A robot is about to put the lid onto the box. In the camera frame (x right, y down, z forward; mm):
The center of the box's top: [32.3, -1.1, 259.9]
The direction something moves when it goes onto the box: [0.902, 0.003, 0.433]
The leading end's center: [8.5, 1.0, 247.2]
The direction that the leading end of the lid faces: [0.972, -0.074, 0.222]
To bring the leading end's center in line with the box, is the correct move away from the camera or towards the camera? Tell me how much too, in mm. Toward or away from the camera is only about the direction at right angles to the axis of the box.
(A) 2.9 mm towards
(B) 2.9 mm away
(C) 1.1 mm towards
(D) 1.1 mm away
D
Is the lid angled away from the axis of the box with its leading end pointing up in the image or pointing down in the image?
up
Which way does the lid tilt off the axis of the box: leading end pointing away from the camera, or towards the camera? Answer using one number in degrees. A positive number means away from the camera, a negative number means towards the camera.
-13
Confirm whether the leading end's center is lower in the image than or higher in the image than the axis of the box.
lower
